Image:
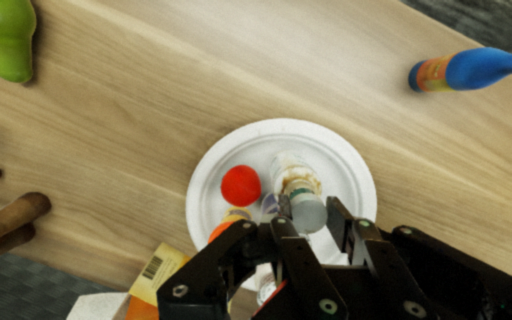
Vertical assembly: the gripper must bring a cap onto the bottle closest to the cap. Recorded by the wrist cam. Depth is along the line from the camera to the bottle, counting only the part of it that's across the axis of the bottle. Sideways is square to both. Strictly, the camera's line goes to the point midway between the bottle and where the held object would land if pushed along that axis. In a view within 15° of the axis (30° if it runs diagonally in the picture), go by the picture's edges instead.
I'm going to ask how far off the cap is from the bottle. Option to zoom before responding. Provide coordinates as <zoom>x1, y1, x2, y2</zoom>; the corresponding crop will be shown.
<zoom>250, 170, 350, 270</zoom>
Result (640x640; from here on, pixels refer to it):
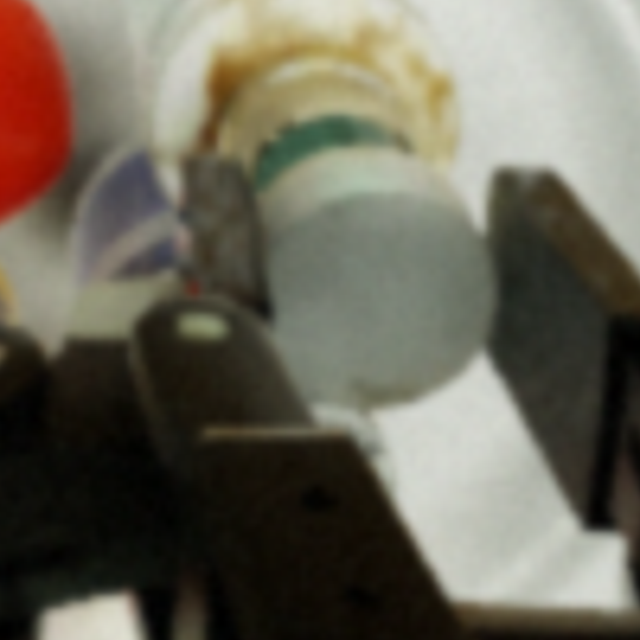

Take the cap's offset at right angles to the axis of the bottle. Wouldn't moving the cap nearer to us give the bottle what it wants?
Yes

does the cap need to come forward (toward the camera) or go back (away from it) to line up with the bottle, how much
forward, 4 mm

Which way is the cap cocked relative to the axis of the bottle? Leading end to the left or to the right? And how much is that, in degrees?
0°

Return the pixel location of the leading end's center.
[356, 254]

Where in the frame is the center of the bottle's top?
[333, 189]

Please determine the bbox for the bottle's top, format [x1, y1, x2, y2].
[245, 107, 422, 270]

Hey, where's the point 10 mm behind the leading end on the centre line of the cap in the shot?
[374, 296]

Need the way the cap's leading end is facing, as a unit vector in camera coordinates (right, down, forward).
[0.02, -0.24, 0.97]

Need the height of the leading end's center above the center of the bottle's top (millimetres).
10

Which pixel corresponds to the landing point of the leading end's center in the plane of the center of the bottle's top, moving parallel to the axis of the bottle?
[340, 217]
